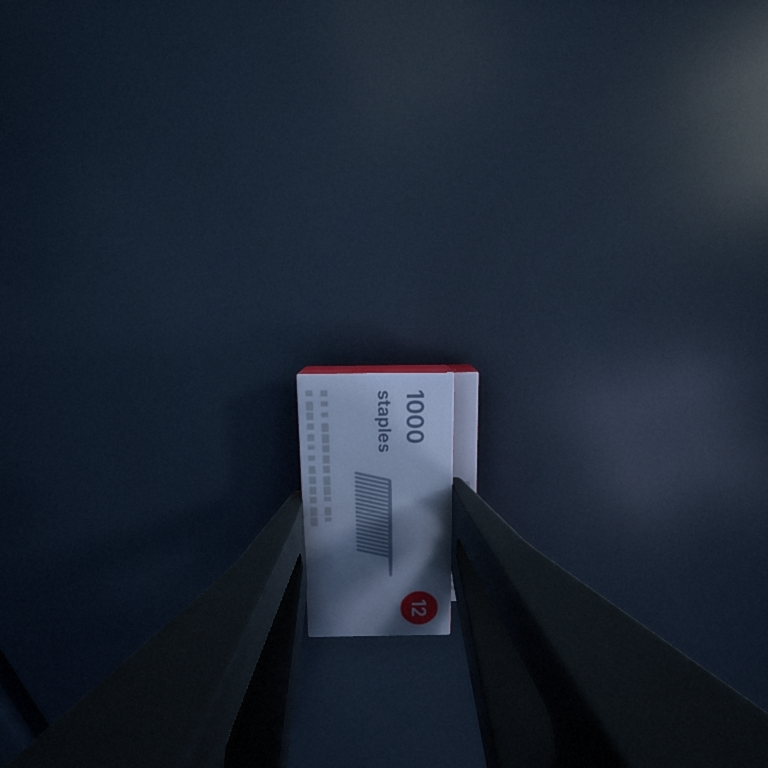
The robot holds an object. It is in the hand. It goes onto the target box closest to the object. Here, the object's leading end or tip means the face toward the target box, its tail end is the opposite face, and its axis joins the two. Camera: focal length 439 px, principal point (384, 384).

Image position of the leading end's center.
(377, 490)
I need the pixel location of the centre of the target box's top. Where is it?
(410, 494)
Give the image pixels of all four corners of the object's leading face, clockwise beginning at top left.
(305, 366), (446, 364), (443, 602), (315, 604)
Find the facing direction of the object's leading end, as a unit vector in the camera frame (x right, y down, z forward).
[-0.01, -0.17, 0.99]
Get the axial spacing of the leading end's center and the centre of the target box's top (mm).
2.4
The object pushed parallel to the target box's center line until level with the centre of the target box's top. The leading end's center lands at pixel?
(377, 486)
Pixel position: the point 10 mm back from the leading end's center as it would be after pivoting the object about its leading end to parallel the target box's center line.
(376, 507)
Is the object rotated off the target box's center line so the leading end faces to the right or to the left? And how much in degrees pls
1 degree left
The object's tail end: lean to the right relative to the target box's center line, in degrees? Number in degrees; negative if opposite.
+1
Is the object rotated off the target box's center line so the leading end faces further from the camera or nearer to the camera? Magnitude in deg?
1 degree further
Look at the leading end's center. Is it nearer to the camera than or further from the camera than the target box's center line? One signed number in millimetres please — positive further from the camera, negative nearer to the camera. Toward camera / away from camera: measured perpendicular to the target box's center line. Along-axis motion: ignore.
-2.5
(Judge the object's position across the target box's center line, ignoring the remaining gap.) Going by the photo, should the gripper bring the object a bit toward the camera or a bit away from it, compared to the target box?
A bit away from the camera, 2.5 mm.
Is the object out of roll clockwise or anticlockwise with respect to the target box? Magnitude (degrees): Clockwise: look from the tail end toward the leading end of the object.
1 degree clockwise
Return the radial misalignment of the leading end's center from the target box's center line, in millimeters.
9.3
